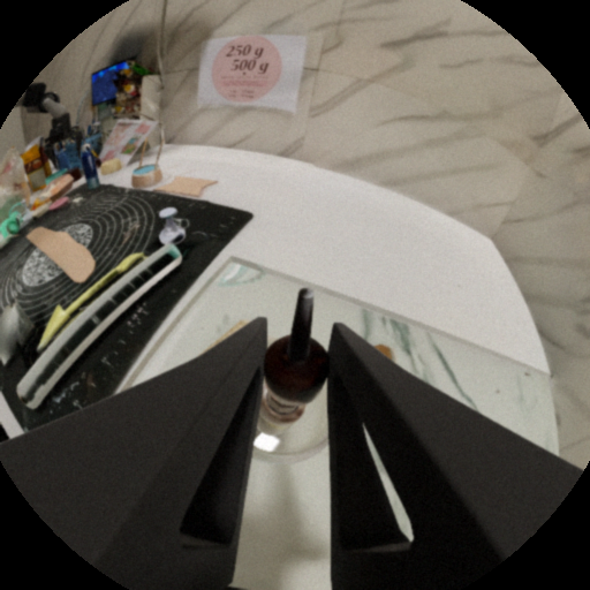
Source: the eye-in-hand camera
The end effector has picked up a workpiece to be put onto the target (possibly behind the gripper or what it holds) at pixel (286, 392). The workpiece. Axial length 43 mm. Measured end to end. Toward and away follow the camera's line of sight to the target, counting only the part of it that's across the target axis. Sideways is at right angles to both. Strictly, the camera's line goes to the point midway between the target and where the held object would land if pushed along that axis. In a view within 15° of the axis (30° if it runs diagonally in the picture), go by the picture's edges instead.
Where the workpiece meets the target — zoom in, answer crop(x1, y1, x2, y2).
crop(190, 250, 400, 460)
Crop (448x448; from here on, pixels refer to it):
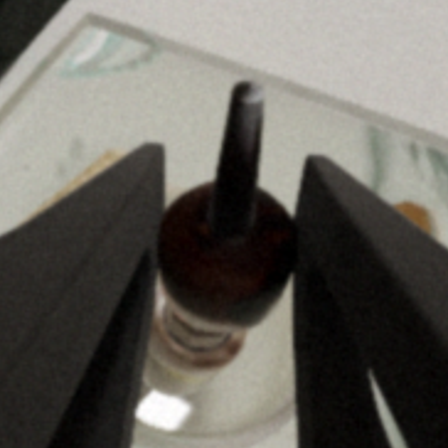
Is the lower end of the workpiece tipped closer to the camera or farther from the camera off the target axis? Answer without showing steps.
closer
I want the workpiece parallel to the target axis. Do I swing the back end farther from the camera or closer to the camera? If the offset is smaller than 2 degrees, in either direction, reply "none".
closer
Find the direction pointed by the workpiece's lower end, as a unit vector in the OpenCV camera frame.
[-0.06, 0.72, 0.69]
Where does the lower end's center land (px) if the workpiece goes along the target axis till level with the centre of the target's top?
[203, 318]
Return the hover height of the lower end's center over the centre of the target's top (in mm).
25 mm
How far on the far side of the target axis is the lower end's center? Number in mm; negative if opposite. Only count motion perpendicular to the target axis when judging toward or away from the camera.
-3
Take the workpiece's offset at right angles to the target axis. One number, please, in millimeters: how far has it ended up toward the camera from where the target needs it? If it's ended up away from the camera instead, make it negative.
+3 mm
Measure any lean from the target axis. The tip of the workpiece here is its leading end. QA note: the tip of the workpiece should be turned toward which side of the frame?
Left
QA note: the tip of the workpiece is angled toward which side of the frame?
Right
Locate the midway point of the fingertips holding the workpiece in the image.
[232, 184]
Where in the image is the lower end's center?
[222, 279]
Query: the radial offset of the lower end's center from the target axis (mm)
3 mm
